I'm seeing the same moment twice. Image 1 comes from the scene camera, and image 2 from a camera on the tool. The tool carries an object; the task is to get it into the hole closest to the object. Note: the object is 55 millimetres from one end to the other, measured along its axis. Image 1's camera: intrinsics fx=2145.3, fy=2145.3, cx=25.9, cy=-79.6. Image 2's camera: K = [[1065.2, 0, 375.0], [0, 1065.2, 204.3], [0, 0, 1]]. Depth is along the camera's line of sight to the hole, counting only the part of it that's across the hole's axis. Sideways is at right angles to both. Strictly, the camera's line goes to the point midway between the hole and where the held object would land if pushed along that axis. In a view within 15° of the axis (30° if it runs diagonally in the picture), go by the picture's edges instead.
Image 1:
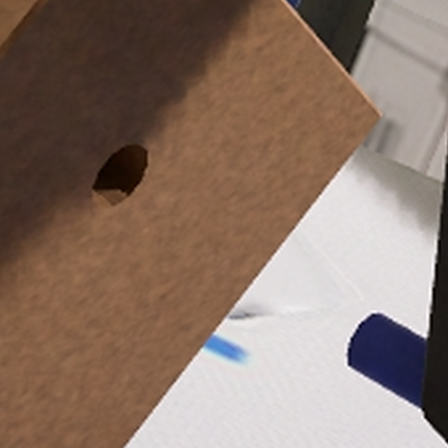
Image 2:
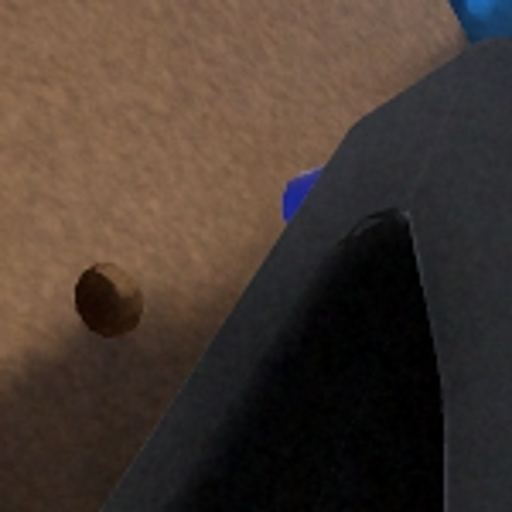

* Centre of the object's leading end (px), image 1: (366, 341)
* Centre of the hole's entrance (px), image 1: (120, 176)
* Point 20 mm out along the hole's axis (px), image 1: (254, 281)
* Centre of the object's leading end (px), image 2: (312, 209)
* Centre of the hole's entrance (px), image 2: (109, 300)
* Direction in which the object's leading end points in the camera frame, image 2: [-0.66, 0.19, 0.72]
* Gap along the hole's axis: 3.33 cm
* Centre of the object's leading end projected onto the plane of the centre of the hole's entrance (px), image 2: (95, 309)
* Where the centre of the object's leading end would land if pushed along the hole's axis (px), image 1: (132, 161)
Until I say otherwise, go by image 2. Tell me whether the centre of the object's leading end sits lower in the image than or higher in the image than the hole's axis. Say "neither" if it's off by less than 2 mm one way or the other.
neither
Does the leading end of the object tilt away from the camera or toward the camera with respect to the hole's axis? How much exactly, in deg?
6° away
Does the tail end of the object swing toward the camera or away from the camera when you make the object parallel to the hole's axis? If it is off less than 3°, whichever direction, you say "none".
Away
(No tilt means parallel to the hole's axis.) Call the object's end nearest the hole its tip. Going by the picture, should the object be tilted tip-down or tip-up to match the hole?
tip-down
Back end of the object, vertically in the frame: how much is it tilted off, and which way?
5°, down
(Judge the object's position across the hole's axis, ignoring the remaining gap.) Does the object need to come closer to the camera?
No.
